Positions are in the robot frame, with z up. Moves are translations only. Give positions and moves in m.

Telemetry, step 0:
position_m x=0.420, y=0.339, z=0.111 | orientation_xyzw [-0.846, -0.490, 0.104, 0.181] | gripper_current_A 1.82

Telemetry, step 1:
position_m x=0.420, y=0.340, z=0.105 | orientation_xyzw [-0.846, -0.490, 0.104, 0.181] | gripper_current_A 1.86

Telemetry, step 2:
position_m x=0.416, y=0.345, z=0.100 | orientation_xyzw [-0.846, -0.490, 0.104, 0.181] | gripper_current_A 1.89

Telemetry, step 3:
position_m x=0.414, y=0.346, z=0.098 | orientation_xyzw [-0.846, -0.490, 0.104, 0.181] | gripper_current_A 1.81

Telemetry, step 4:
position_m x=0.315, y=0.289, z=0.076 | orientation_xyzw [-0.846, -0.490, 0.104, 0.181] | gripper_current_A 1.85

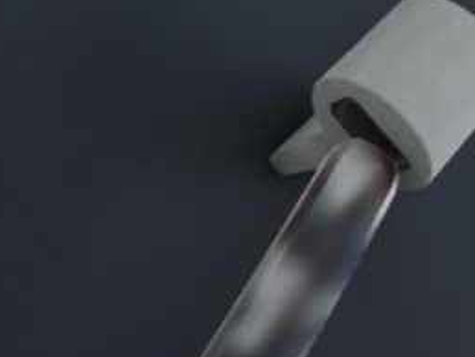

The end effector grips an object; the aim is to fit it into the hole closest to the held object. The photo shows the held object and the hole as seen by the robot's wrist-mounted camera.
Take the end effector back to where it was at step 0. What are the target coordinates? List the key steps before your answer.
Now at x=0.315, y=0.289, z=0.076
Move by x=0.105, y=0.050, z=0.035
x: 0.315 + 0.105 = 0.420
y: 0.289 + 0.050 = 0.339
z: 0.076 + 0.035 = 0.111
=> x=0.420, y=0.339, z=0.111
